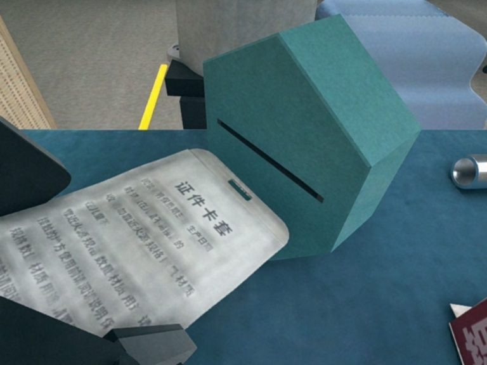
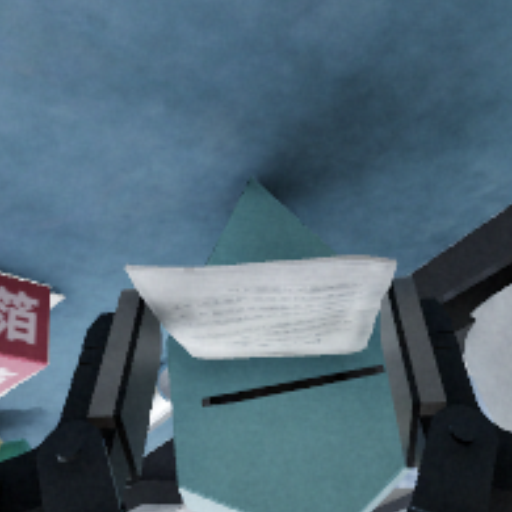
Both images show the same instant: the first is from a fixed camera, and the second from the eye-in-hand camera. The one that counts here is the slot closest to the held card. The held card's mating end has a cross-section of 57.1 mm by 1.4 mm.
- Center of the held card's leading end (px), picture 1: x=246, y=185
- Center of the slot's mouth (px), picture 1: x=263, y=155
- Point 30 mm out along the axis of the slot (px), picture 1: x=205, y=187
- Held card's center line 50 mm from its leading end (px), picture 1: x=135, y=246
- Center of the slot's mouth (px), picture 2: x=294, y=386
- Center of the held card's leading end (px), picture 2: x=278, y=355
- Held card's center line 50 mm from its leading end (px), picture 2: x=270, y=319
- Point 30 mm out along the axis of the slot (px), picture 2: x=297, y=350
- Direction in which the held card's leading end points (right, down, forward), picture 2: [0.05, 0.46, 0.89]
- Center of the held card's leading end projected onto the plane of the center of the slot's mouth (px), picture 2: x=278, y=370
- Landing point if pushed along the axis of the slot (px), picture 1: x=269, y=172
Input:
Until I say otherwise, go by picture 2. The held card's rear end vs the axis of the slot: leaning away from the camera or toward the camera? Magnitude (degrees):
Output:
Toward, 12°
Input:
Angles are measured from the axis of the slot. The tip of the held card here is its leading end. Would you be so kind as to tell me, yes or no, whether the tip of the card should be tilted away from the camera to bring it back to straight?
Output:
No
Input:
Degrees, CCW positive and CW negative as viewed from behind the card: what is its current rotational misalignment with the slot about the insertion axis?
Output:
-9°
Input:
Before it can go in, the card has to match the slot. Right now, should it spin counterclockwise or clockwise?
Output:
counterclockwise
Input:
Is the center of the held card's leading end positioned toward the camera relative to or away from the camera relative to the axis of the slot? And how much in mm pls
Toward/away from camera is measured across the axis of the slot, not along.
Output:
Away, 5 mm
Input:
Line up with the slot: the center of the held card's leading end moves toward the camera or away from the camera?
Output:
Toward
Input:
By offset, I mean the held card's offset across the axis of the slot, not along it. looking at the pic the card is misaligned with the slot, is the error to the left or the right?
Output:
to the left
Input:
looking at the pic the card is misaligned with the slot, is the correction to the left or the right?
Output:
to the right
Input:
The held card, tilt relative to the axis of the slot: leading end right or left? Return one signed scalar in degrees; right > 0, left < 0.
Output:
2
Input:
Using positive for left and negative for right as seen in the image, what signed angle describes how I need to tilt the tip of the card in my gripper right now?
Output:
2°
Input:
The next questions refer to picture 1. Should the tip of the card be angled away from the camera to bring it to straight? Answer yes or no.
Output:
no
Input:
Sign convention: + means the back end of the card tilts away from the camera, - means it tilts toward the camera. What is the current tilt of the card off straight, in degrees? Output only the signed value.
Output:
-12
